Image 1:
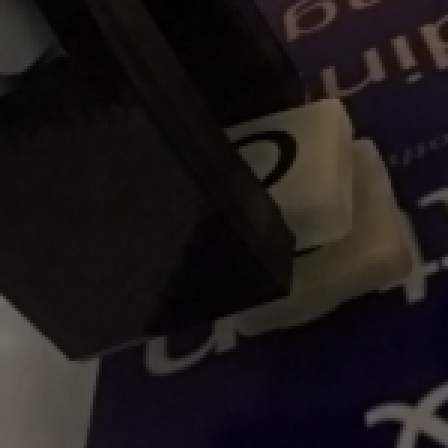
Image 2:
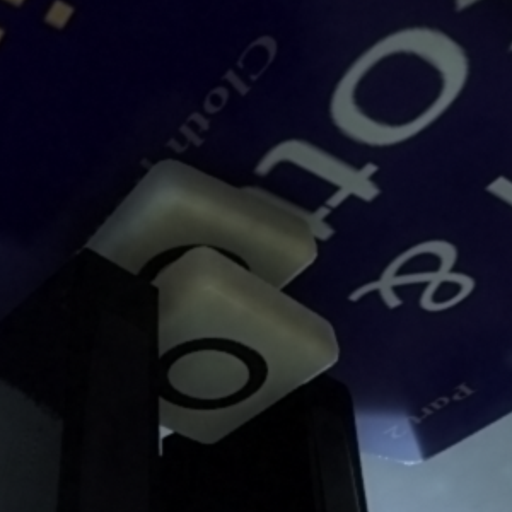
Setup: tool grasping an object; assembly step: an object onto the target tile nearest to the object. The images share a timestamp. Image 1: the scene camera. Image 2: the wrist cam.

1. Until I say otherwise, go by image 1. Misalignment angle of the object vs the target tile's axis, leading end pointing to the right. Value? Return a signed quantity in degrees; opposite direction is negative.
-4.7
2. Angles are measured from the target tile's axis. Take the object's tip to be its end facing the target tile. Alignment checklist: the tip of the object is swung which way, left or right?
left
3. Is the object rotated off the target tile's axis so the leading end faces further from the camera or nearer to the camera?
nearer
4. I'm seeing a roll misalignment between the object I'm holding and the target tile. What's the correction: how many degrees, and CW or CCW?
7.3° CCW
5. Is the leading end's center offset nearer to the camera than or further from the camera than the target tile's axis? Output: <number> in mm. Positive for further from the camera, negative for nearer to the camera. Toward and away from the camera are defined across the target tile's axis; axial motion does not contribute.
-1.3
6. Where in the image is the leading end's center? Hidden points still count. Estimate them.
(263, 199)
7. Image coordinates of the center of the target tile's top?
(300, 216)
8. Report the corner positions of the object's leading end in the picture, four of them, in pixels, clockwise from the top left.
(194, 170), (354, 123), (354, 238), (158, 287)
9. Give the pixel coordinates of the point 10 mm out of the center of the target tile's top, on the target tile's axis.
(258, 147)
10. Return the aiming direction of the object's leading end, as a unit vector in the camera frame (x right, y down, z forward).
[0.37, 0.80, 0.46]
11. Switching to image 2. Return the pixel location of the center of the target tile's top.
(192, 282)
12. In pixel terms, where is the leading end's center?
(203, 339)
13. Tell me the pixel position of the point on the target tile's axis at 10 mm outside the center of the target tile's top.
(207, 366)
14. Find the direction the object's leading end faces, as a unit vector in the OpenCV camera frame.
[-0.13, -0.75, 0.64]
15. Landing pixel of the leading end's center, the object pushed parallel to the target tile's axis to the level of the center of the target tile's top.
(196, 298)
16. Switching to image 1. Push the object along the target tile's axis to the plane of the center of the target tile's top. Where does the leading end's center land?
(285, 234)
